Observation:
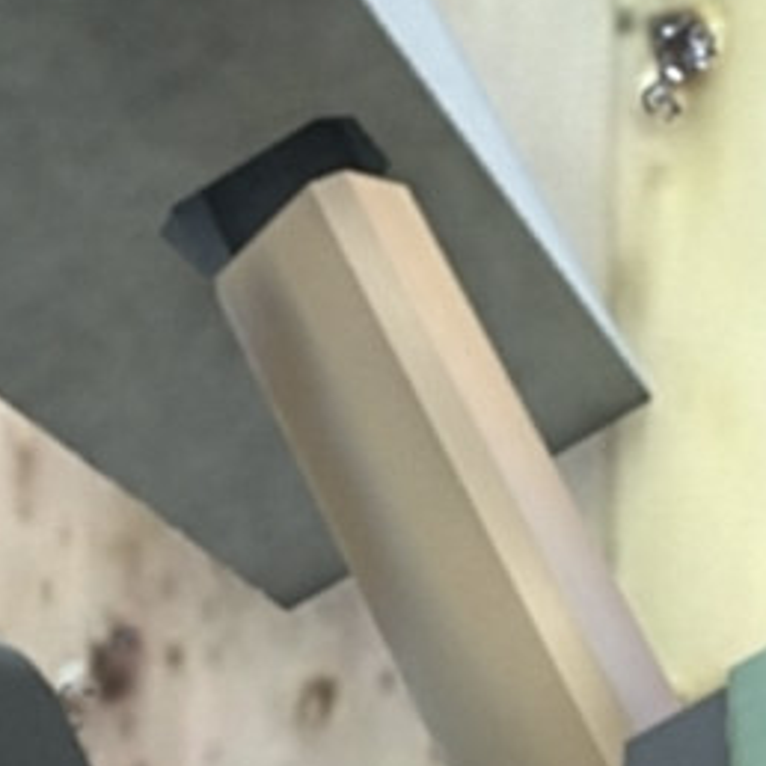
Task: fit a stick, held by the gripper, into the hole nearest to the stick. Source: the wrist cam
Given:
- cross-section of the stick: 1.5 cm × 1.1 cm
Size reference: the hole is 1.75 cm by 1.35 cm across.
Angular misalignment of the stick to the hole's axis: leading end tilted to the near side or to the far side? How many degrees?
0°
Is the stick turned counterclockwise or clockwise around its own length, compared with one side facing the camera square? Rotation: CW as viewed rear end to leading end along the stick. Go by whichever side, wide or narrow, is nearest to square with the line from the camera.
Counterclockwise
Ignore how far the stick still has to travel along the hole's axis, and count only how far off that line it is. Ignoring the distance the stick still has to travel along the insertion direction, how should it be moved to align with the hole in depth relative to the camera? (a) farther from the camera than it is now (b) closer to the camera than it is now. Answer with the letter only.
a
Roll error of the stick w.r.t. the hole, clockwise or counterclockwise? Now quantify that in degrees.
Counterclockwise, 23°
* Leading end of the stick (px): (311,242)
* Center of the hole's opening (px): (276,197)
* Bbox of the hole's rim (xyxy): [146, 101, 400, 287]
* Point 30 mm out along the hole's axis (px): (432,511)
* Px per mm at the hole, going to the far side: 6.8
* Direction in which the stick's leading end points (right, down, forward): [-0.39, -0.82, 0.42]
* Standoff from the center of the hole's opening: 7.2 mm
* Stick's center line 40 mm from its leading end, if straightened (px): (534,688)
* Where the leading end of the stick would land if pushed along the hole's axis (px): (274,170)
